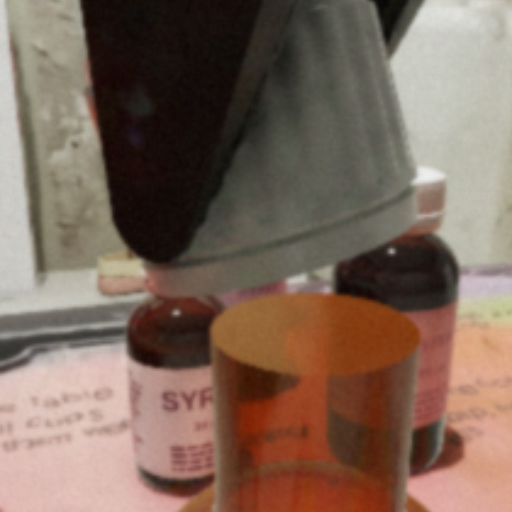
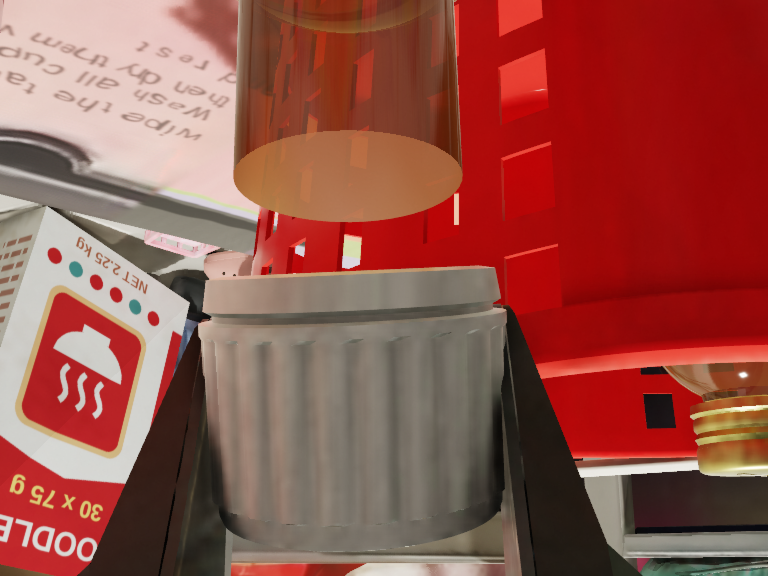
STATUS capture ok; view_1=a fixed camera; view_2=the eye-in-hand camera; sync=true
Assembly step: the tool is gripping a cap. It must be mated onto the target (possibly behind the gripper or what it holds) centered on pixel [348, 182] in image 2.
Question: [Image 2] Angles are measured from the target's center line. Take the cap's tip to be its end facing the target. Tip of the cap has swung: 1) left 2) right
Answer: 1
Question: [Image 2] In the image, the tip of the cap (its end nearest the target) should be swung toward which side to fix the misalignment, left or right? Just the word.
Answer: right
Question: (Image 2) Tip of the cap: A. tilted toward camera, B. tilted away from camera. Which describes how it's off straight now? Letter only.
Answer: A
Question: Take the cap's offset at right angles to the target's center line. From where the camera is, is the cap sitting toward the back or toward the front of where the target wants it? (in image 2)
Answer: back
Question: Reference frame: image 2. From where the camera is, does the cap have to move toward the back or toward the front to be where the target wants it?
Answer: front
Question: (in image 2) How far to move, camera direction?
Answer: 4.0 mm toward the camera.
